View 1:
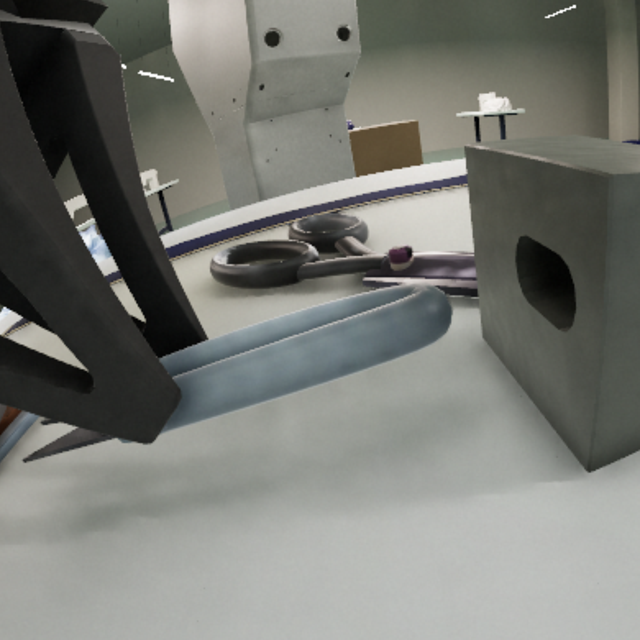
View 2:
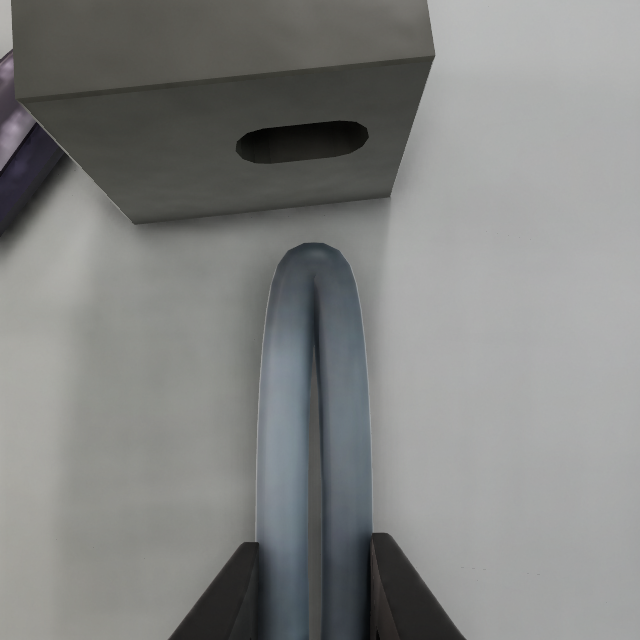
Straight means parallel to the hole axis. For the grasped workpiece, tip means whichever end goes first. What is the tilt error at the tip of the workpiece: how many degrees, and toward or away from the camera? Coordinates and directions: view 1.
7° toward the camera
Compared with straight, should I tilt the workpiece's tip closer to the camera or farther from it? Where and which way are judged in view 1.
Farther from the camera.
